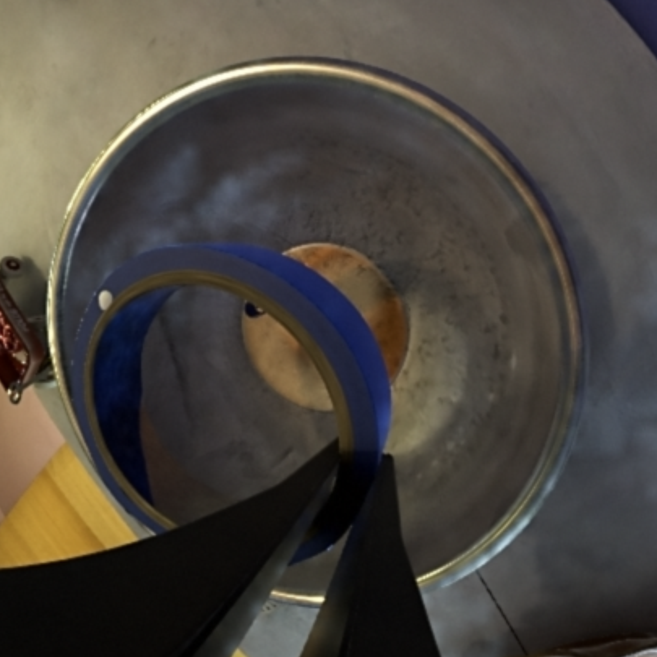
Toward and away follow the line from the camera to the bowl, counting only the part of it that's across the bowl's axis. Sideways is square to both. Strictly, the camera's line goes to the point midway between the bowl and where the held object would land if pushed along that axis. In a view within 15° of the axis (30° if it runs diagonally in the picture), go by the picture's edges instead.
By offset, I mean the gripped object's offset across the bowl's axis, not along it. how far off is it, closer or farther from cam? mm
farther, 7 mm
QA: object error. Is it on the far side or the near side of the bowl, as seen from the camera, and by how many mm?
Far side, 7 mm
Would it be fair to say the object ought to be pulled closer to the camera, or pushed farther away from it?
pulled
